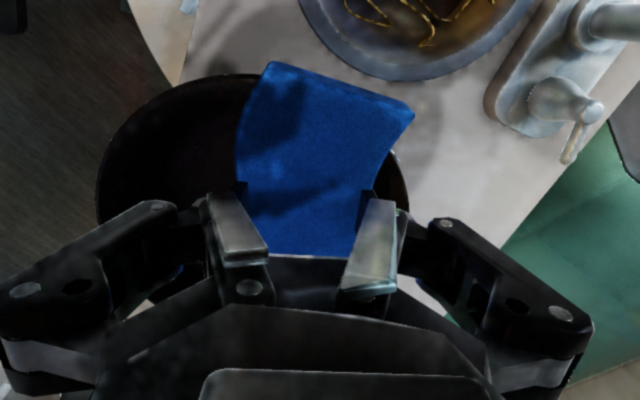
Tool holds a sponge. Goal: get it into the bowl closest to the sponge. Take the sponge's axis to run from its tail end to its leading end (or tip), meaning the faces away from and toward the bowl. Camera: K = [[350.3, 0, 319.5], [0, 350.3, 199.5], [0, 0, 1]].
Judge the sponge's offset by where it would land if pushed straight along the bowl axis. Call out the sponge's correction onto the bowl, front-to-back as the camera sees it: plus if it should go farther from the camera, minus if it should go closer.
+35 mm

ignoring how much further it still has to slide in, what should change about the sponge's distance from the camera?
make it farther

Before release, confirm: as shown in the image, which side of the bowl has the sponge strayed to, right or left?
Right

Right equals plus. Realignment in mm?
-23 mm

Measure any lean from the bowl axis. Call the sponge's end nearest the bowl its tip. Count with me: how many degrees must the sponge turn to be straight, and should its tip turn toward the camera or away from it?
2 degrees, away from the camera.
